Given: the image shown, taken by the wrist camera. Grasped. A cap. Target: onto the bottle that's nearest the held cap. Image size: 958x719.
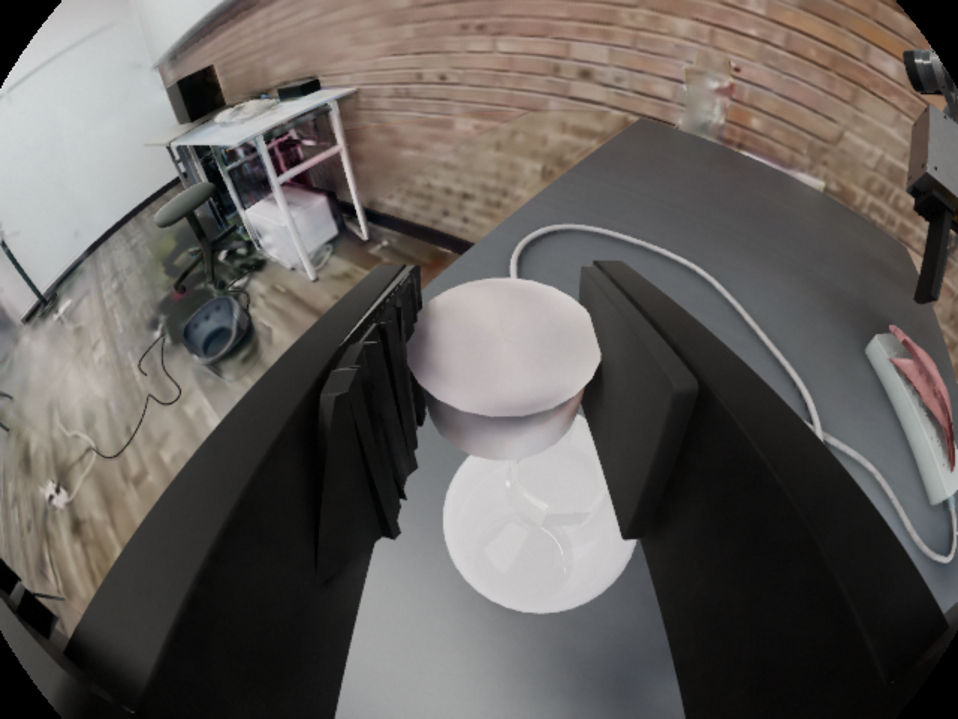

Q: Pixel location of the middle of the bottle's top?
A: (564, 461)
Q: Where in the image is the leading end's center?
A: (503, 393)
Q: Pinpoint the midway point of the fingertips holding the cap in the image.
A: (501, 325)
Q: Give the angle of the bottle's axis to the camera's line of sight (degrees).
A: 23 degrees
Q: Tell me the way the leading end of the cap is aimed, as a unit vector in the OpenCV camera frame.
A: [0.04, 0.68, 0.73]
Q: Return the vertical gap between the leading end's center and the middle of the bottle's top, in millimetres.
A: 15 mm
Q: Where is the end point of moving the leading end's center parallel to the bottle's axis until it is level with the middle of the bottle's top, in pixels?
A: (503, 426)
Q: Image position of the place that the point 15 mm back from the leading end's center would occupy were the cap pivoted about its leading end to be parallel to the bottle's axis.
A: (502, 347)
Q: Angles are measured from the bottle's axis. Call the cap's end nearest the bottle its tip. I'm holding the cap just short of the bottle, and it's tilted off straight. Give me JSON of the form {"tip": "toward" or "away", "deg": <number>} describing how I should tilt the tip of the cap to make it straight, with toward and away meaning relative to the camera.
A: {"tip": "away", "deg": 6}
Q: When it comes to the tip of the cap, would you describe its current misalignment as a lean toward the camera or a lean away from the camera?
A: Toward
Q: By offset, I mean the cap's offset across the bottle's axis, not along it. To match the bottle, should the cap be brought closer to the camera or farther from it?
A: Closer
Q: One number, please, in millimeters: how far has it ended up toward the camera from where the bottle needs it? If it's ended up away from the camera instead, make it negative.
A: -7 mm
